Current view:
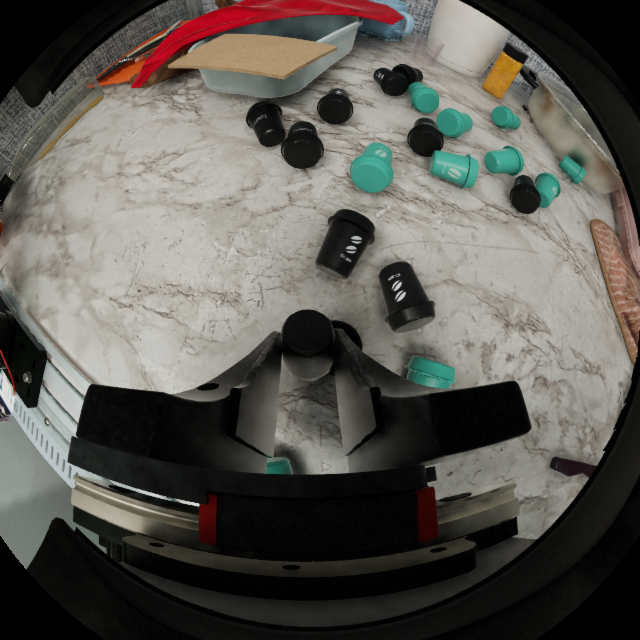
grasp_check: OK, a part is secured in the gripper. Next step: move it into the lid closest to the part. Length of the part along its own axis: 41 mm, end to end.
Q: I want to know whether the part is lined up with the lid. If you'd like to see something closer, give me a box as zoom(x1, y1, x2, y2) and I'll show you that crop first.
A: zoom(200, 260, 370, 430)
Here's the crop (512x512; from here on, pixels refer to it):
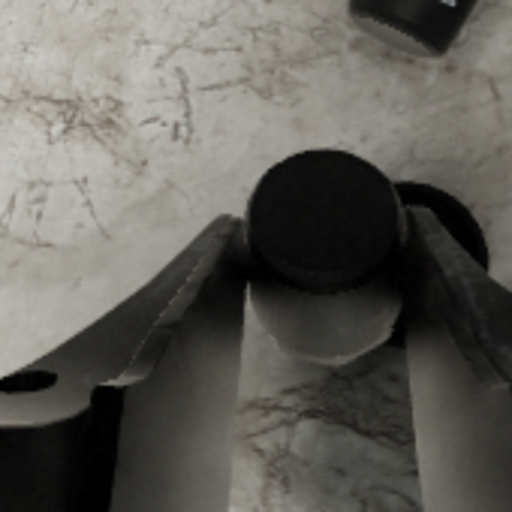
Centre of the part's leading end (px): [327, 294]
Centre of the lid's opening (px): [407, 264]
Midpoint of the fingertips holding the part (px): [323, 202]
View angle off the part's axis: 18.3 degrees
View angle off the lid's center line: 7.3 degrees
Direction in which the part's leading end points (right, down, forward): [-0.02, 0.44, 0.90]
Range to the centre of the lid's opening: 17.4 cm
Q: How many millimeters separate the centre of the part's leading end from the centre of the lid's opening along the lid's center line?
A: Unclear when looking along the axis: probably 0 to 15 mm. A side view would help.
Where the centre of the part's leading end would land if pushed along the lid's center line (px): [327, 295]
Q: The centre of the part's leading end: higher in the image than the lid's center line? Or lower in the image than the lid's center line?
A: Lower
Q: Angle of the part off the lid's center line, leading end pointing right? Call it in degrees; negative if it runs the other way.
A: 1.2
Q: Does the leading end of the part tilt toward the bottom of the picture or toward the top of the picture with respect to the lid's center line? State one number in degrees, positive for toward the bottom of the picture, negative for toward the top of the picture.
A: 16.1
